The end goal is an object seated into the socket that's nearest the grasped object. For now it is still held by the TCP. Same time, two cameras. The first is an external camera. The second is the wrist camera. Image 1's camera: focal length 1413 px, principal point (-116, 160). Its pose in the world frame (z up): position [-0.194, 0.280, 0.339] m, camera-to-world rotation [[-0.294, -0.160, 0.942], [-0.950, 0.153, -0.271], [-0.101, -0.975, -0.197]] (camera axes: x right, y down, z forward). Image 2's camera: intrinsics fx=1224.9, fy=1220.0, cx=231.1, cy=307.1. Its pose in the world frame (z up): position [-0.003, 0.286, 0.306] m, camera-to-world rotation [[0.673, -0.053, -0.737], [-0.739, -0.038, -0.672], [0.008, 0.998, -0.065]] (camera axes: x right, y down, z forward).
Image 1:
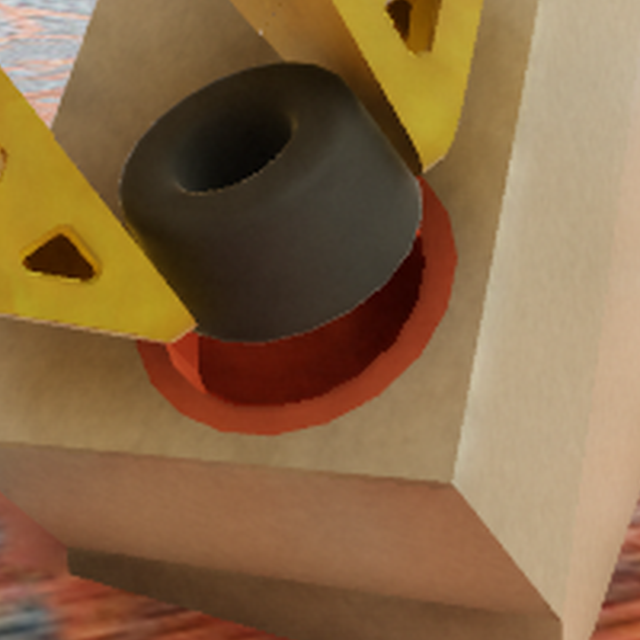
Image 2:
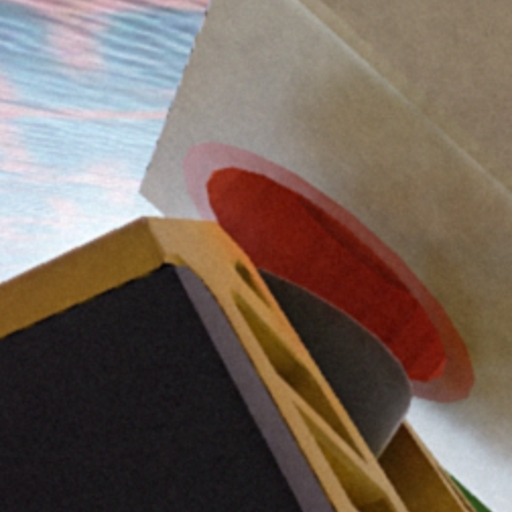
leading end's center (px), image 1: (292, 247)
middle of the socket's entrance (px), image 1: (285, 282)
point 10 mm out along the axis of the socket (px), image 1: (240, 227)
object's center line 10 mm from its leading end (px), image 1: (246, 171)
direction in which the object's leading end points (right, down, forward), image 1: [0.54, 0.72, 0.43]
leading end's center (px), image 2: (287, 330)
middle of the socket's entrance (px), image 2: (321, 278)
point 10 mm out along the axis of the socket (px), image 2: (248, 360)
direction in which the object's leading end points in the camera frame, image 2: [0.47, -0.83, 0.31]
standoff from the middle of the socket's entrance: 5 mm
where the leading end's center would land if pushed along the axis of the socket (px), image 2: (321, 291)
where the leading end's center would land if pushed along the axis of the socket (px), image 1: (313, 274)

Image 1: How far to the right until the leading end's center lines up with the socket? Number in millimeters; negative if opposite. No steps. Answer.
-3

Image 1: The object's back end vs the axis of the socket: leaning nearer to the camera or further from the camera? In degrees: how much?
11° further

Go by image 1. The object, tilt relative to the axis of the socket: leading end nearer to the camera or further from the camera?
nearer

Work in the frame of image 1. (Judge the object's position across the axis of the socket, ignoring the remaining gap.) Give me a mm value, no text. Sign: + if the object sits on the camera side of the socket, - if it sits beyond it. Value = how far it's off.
1

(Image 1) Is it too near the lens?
Yes
